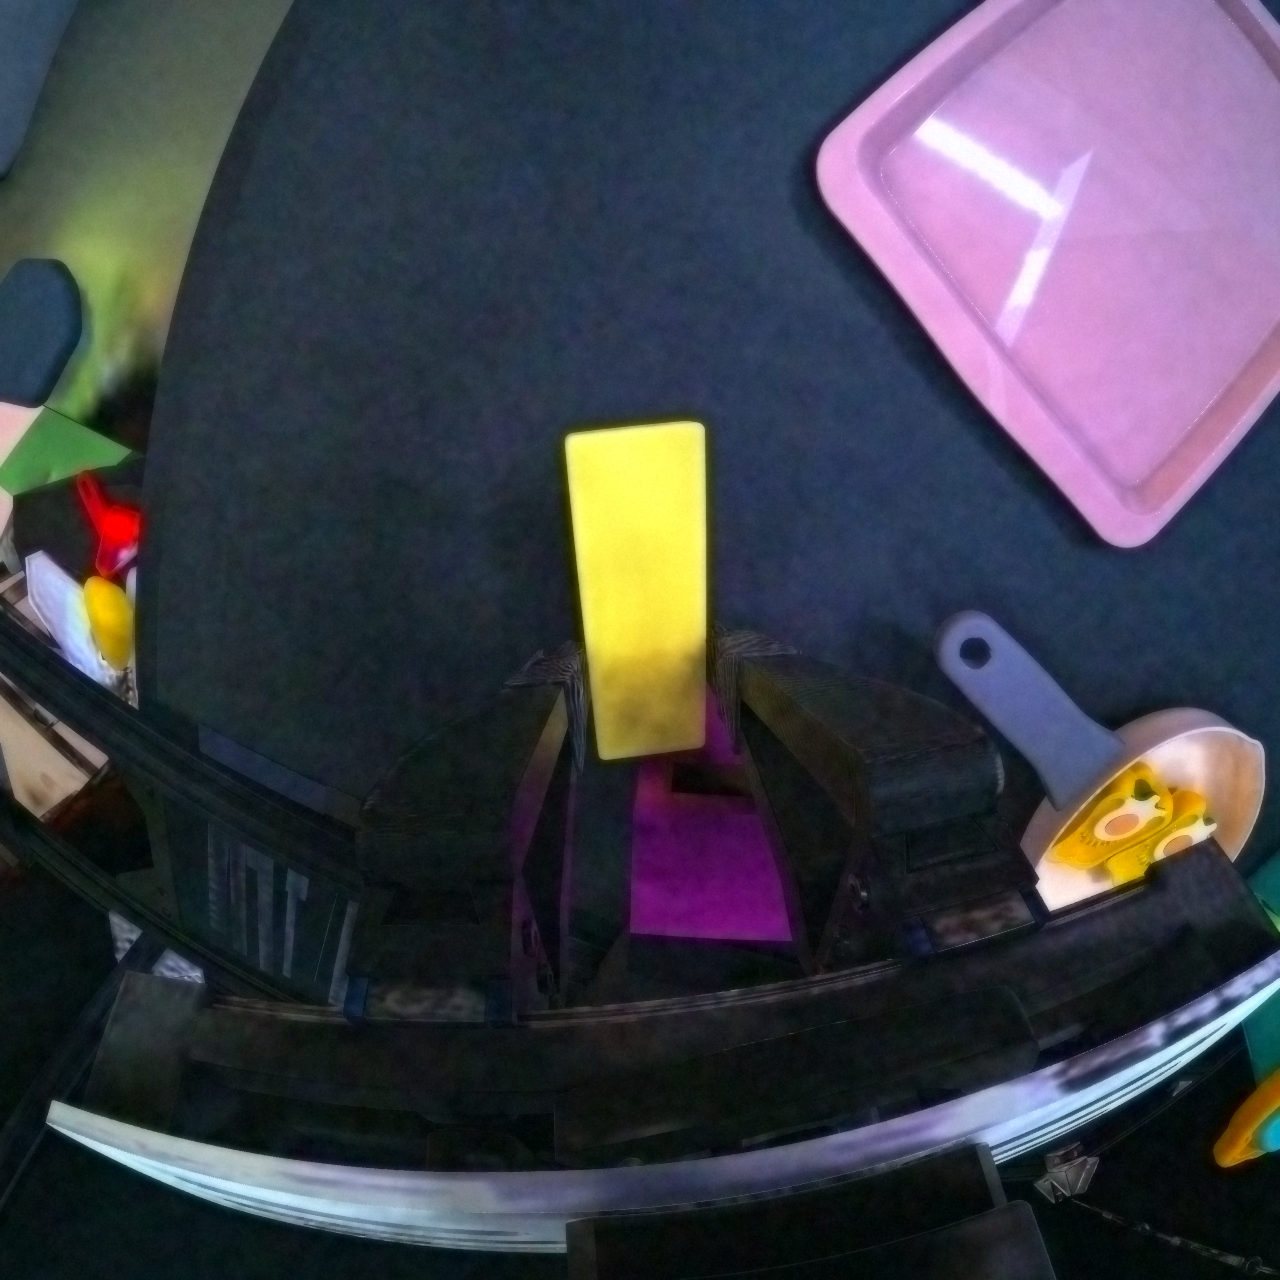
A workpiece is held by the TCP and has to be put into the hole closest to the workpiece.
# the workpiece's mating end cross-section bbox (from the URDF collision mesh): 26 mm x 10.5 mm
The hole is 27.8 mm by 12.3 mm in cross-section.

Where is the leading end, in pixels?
[649, 743]
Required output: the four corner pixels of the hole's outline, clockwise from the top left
[673, 762], [785, 768], [790, 798], [670, 792]
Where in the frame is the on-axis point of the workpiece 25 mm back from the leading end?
[644, 655]
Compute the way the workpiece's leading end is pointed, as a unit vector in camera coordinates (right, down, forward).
[0.06, 0.88, 0.48]
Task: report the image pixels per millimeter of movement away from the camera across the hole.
2.5
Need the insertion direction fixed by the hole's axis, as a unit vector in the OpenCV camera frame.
[-0.03, 0.91, 0.40]
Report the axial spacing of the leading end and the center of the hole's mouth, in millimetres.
4.1
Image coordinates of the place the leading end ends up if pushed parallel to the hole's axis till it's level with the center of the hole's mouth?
[649, 757]
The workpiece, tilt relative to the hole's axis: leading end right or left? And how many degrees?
4° right
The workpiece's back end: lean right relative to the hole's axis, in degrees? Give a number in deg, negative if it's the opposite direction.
-4
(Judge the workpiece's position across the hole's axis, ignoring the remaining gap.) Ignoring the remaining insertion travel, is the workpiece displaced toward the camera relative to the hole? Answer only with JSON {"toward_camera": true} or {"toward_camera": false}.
{"toward_camera": false}
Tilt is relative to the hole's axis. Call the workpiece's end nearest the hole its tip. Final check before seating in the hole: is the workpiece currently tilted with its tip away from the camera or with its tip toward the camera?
It is tilted with its tip 5° away from the camera.
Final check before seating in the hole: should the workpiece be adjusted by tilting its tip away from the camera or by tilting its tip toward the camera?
It should be adjusted by tilting its tip 5° toward the camera.
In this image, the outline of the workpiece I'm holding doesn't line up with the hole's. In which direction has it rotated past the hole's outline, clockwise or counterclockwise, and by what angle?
Counterclockwise, 12°.
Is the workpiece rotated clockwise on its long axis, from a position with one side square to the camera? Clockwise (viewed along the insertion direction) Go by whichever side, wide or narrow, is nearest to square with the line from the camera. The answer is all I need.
No
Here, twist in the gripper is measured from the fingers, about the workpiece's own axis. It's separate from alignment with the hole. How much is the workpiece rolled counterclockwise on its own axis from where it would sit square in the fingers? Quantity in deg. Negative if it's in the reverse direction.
3
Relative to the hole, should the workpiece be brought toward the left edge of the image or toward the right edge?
It should be brought toward the right edge.
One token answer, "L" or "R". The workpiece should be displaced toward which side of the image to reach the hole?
R
